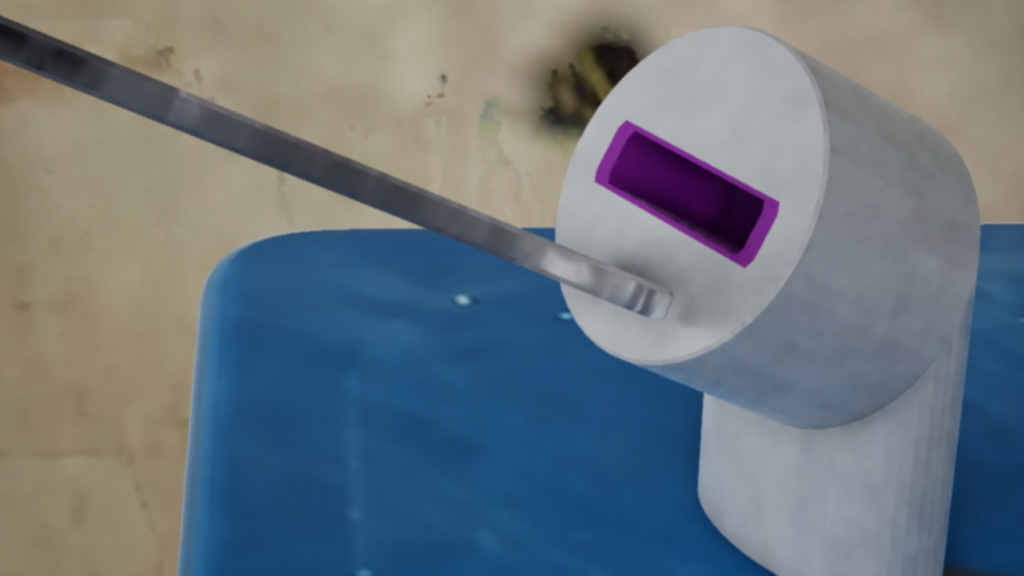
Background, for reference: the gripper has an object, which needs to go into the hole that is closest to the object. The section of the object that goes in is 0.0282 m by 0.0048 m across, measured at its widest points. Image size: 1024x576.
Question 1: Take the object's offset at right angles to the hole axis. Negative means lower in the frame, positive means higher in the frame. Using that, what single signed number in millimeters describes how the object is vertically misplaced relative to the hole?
-17 mm
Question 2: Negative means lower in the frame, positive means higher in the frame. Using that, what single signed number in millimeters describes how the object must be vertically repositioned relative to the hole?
+17 mm
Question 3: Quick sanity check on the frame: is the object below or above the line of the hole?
Below
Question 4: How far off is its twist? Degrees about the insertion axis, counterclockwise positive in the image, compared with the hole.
+6.3
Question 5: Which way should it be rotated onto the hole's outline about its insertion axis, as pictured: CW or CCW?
CW
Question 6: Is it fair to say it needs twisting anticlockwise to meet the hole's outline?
No
